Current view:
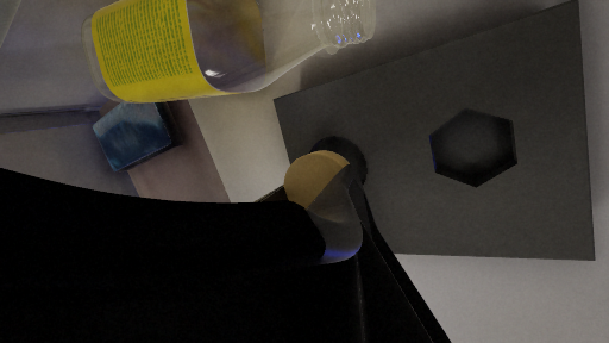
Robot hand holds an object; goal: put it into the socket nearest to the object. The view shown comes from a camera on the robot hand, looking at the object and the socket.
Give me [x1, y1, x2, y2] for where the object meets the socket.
[230, 90, 390, 250]
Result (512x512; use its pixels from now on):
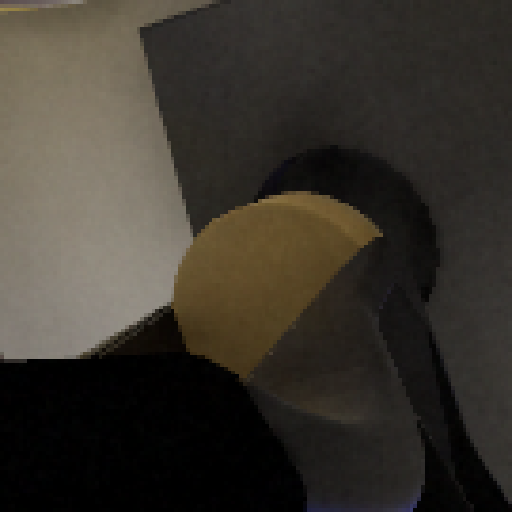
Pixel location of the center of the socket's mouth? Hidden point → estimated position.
(338, 248)
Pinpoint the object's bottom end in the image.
(302, 296)
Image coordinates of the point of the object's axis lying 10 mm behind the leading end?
(282, 311)
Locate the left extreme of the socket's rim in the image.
(247, 235)
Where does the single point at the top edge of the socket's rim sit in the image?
(341, 147)
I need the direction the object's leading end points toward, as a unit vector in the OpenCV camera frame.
[0.36, -0.18, 0.91]
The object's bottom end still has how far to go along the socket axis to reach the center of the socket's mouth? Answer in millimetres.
12.3 mm
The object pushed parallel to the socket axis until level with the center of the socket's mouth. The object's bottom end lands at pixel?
(333, 273)
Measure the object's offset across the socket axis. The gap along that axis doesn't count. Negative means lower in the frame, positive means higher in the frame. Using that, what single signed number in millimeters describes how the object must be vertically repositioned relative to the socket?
+4.3 mm
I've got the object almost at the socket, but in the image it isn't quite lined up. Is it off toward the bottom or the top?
bottom
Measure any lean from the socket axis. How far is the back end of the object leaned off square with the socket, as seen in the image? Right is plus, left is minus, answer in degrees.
7°
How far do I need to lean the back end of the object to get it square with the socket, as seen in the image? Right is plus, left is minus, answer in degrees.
-7°
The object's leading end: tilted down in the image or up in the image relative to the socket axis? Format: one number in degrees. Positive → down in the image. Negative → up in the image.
7
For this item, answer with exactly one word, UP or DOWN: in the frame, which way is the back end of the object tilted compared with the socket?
UP
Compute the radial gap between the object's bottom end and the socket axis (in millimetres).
4.3 mm
